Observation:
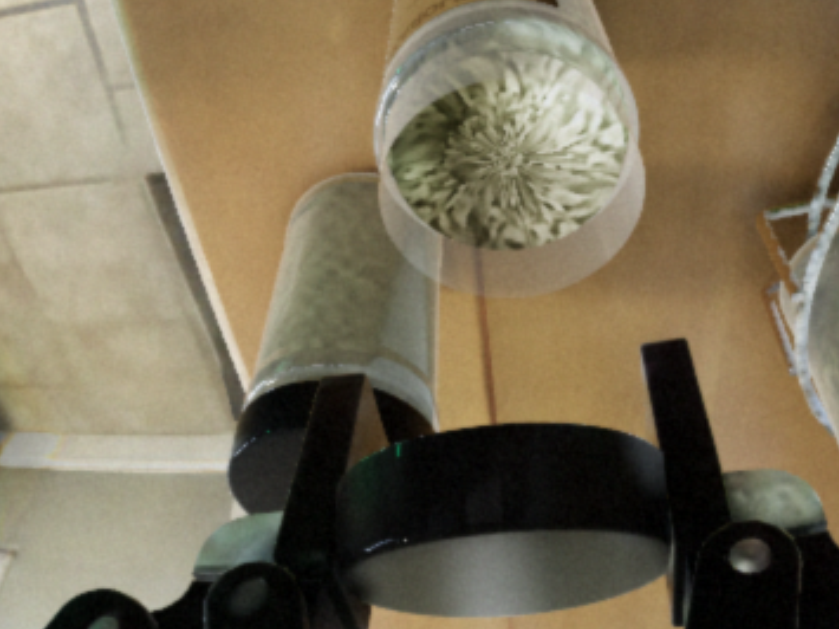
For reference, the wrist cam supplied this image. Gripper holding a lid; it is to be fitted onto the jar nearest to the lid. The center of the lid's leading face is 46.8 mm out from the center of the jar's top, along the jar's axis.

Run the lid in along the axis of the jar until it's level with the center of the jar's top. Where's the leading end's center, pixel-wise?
(492, 269)
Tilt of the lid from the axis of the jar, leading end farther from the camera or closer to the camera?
Closer
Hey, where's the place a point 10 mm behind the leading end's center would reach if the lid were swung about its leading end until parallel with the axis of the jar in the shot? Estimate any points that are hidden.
(506, 555)
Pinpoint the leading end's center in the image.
(503, 492)
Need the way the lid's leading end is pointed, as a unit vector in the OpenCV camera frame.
[-0.01, -0.75, 0.66]
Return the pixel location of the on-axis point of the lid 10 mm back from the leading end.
(508, 562)
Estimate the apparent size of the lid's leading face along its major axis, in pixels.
333 px
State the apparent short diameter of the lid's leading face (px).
119 px
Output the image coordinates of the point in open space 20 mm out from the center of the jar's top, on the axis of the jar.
(516, 235)
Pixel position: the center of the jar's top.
(508, 158)
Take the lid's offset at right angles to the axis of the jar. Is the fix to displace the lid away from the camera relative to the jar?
No
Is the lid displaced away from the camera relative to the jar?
Yes
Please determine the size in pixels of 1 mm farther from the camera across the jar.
5.3
